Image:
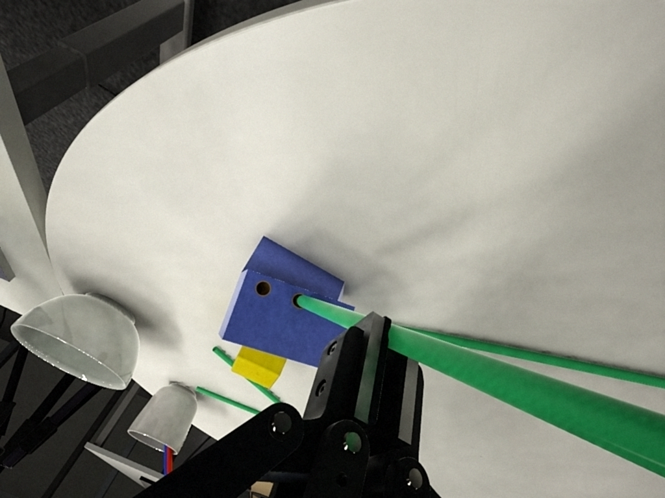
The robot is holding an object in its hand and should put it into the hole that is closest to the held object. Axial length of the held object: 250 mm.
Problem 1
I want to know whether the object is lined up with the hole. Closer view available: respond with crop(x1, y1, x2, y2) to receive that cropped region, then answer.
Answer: crop(240, 260, 340, 360)
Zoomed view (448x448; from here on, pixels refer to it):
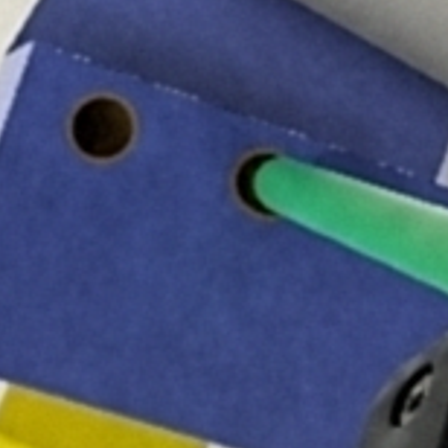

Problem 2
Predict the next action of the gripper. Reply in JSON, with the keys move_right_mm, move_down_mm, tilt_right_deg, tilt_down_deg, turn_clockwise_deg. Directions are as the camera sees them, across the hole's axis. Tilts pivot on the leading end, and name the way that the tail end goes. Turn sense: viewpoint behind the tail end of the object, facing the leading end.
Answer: {"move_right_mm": 0.2, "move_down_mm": 0.0, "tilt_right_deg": 2, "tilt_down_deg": -5, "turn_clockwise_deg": 0}

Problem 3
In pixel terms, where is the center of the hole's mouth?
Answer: (268, 184)

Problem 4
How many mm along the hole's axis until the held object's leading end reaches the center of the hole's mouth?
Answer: Hard to tell from nearly end-on: roughly 0 to 21 mm. A look from the side would settle it.

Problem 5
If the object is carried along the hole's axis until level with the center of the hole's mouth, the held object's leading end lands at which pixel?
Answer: (267, 184)
